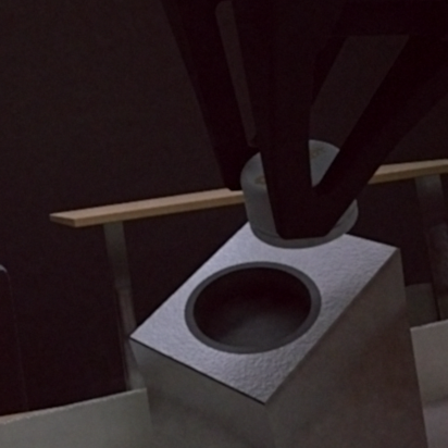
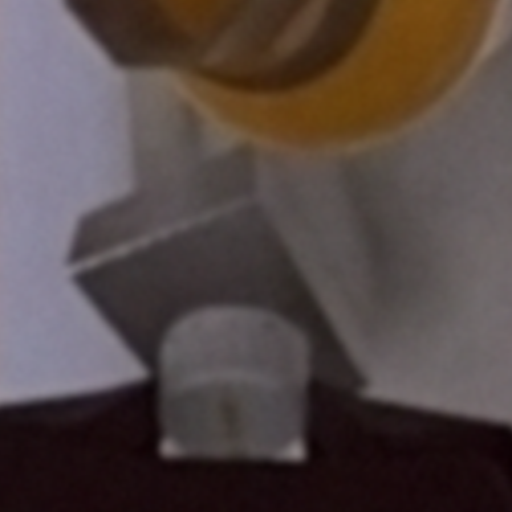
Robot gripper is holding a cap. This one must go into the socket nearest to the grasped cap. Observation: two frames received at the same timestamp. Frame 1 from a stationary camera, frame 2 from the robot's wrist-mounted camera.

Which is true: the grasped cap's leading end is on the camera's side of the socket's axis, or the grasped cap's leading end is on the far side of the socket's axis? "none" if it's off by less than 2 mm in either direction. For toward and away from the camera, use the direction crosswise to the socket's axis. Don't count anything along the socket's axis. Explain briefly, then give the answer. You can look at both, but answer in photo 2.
Photo 2: leading end at (234, 355), socket at (239, 352)
Photo 1: leading end at (302, 218), socket at (250, 304)
Let g be the gap along the axis, d the offset away from photo 2's camera, and s the offset to the right in photo 2
s ≈ -1.1 mm
In photo 2 it looks 0.6 mm out along the axis: 0.73 g + 0.68 d = 0.6
In photo 1 it looks 21.2 mm across the axis (right is positive): -0.94 d + 0.33 s = 21.2
Solving: g = 22.2 mm, d = -22.9 mm
Answer: Camera's side

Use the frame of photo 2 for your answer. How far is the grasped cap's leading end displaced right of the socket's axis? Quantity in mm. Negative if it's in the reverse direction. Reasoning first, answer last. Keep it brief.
Leading end at (234, 355), socket at (239, 352)
Gap along the axis ≈ 22.4 mm
Pushed straight in, it lands at (234, 287)
Its miss has a component of 4.4 px left
Scale that way ≈ 4.0 px/mm
Offset = 4.4 / 4.0 = 1.1 mm
Answer: -1.1
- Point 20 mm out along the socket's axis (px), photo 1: (238, 256)
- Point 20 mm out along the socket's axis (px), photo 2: (239, 412)
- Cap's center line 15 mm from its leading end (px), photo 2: (233, 408)
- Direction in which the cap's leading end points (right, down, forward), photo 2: [0.00, -0.46, 0.89]
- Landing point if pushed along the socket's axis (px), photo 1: (313, 273)
